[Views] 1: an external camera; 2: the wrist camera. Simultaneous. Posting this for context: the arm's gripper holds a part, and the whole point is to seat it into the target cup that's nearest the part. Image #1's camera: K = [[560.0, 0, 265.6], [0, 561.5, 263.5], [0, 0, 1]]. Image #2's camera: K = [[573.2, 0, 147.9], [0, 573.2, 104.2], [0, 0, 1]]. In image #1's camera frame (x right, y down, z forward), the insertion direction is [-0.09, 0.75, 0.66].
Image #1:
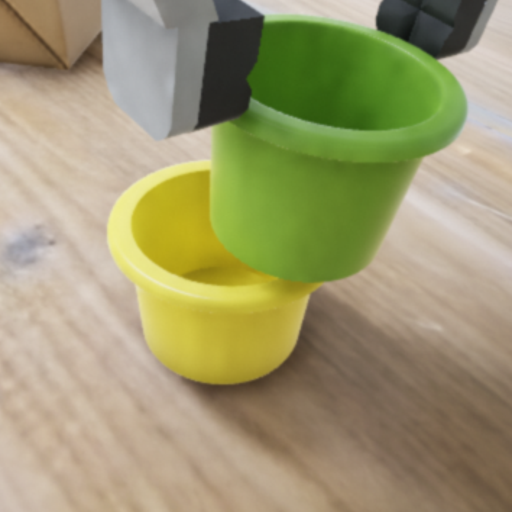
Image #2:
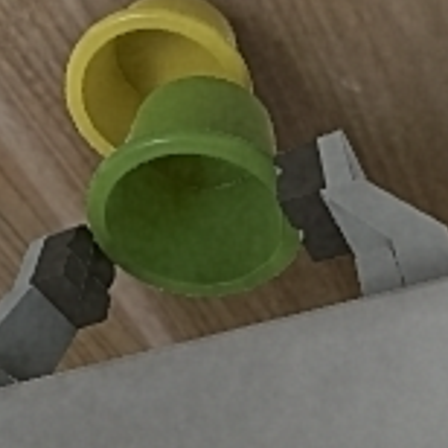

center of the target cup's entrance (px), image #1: (227, 219)
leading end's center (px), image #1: (296, 221)
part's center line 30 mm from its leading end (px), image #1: (324, 100)
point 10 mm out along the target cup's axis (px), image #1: (229, 183)
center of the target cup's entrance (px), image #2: (155, 101)
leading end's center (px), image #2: (202, 134)
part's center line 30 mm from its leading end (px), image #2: (194, 206)
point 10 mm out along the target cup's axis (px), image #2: (149, 118)
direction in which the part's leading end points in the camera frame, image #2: [0.14, -0.54, 0.83]
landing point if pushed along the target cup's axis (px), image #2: (204, 127)
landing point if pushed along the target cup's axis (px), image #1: (294, 235)

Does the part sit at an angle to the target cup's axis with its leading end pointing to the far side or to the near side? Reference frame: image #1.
far side

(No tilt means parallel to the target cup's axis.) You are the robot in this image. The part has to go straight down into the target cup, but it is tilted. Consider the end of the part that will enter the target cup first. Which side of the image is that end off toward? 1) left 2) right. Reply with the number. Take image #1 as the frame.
1

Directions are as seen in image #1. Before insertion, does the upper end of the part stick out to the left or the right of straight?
right

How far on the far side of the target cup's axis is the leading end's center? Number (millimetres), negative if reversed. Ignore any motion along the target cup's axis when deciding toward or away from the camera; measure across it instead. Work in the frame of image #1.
-3.4

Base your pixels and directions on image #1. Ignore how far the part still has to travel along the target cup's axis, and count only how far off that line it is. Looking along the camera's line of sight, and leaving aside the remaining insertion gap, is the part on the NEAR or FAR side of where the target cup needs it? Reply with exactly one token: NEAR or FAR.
NEAR

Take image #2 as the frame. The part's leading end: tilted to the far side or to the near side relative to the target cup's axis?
near side

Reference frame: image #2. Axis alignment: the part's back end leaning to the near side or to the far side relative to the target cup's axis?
far side

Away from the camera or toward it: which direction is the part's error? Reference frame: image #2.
Away from the camera.

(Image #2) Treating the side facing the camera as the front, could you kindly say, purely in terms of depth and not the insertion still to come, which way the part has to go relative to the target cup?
Toward the front
